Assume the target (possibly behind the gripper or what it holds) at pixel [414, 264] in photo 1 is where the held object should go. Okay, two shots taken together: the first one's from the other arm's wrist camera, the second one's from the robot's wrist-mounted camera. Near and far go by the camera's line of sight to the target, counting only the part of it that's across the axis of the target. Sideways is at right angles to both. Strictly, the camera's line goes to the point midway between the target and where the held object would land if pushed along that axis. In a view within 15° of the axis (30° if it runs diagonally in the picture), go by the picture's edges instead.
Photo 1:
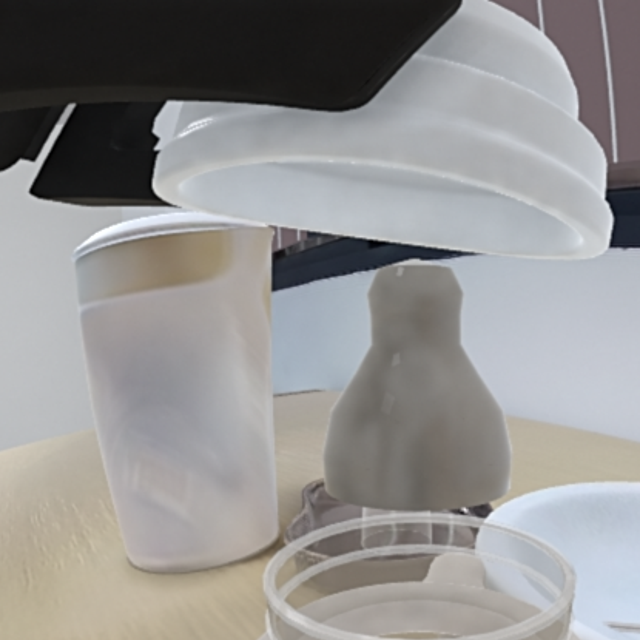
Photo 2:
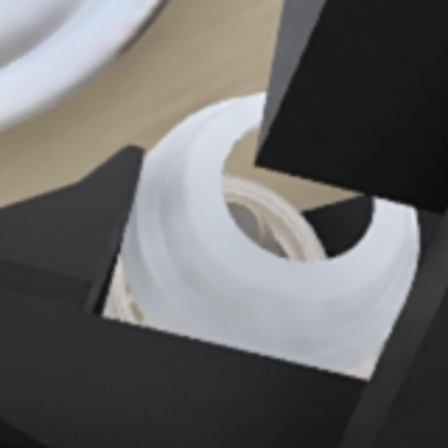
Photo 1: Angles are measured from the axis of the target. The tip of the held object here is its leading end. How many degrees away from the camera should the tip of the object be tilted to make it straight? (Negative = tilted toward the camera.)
-3°

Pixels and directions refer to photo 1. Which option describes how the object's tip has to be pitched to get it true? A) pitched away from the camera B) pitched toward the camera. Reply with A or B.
B

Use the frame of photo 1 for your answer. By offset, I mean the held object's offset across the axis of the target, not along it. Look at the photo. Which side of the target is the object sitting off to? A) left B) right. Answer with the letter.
A

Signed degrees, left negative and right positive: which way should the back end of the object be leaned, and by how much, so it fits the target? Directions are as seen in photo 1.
-10°

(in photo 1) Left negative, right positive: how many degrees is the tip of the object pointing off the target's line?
-10°

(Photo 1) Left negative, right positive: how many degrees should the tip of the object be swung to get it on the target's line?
10°

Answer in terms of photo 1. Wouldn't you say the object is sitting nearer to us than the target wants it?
Yes

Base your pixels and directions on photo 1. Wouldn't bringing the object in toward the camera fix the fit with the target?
No
